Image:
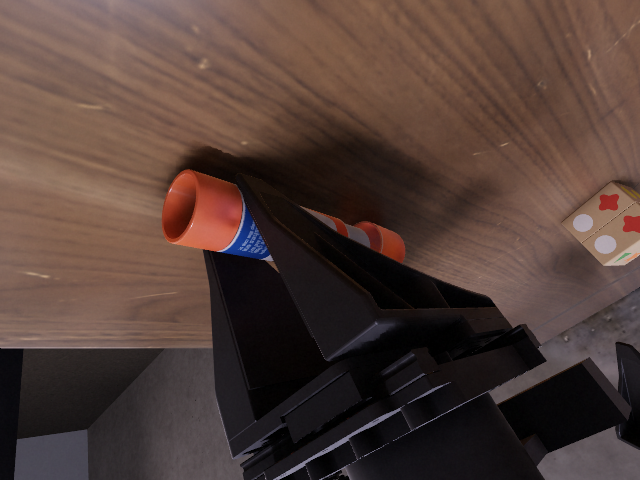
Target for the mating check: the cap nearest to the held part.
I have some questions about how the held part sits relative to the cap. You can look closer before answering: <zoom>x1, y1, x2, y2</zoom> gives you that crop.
<zoom>250, 130, 450, 330</zoom>
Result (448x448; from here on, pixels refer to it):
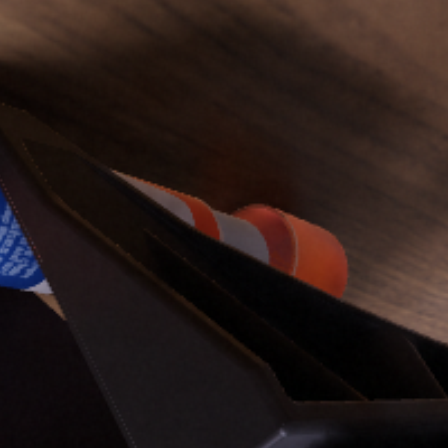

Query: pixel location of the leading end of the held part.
[228, 268]

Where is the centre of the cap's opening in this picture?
[249, 258]

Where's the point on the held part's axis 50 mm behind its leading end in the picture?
[67, 227]

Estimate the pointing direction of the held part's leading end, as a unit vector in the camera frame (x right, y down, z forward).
[0.68, 0.18, 0.71]

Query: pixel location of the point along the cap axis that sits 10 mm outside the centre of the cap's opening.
[224, 250]

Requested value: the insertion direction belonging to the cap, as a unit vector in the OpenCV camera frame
[0.67, 0.20, 0.71]

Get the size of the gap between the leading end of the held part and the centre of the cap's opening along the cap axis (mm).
10 mm

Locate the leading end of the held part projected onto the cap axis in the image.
[224, 250]

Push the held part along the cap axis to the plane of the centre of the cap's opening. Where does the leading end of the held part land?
[253, 275]

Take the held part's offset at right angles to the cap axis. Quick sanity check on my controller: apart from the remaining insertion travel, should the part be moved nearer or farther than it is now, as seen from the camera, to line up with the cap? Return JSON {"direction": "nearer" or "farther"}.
{"direction": "farther"}

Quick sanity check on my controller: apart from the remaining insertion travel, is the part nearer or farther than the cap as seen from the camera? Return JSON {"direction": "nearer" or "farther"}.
{"direction": "nearer"}
